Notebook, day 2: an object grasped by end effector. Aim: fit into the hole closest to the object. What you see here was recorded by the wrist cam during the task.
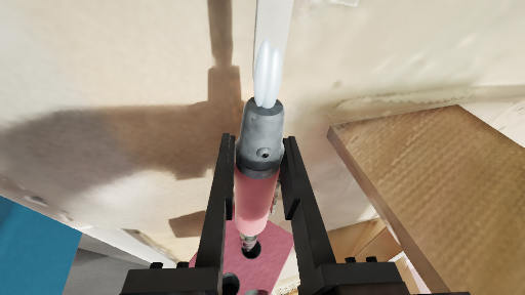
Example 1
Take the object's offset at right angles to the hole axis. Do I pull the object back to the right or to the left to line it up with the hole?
right
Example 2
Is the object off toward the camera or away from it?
away
